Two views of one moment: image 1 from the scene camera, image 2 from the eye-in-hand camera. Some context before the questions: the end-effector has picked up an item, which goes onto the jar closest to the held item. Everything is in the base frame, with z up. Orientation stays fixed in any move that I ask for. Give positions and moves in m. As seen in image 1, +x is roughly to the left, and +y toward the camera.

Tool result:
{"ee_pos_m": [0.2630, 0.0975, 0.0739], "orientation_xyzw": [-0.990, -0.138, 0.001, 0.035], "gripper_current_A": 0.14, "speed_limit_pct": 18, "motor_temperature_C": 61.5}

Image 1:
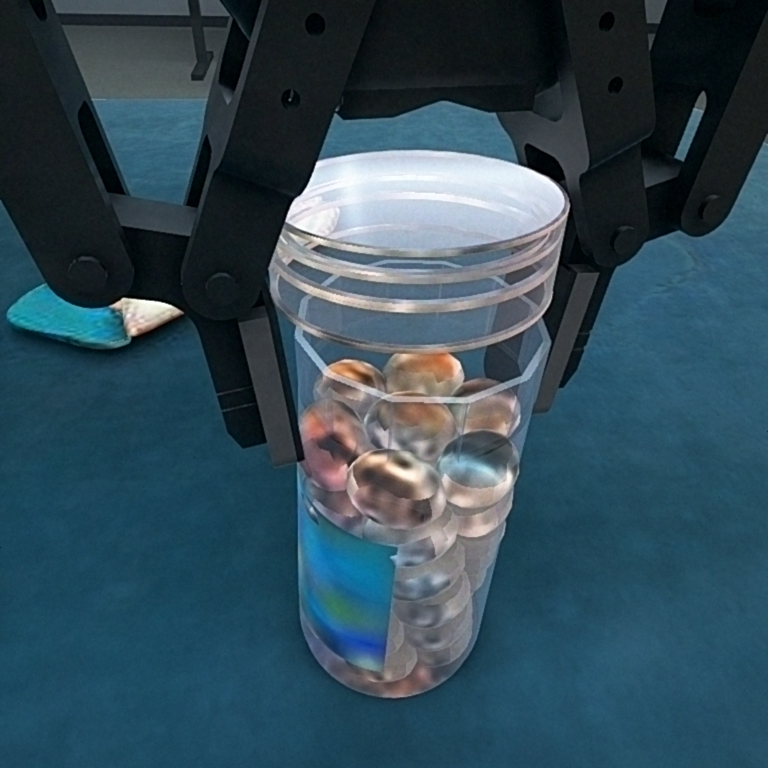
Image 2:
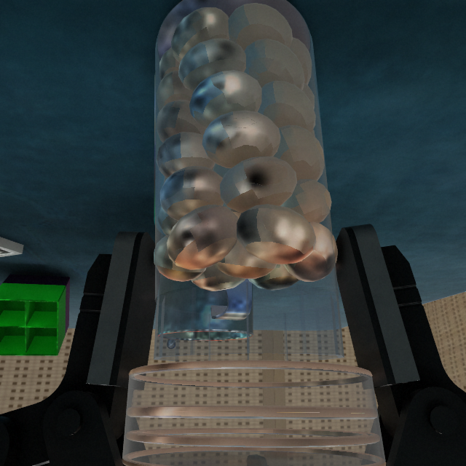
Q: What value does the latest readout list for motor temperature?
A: 61.5 C
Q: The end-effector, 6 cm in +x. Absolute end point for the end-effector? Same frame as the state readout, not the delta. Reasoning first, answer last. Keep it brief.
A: Now at [0.2630, 0.0975, 0.0739]
Move by [0.0600, 0.0000, 0.0000]
x: 0.2630 + 0.0600 = 0.3230
y: 0.0975 + 0.0000 = 0.0975
z: 0.0739 + 0.0000 = 0.0739
Answer: [0.3230, 0.0975, 0.0739]
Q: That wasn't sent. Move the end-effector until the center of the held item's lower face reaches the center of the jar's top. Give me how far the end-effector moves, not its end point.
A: [-0.0020, 0.0084, -0.0039]
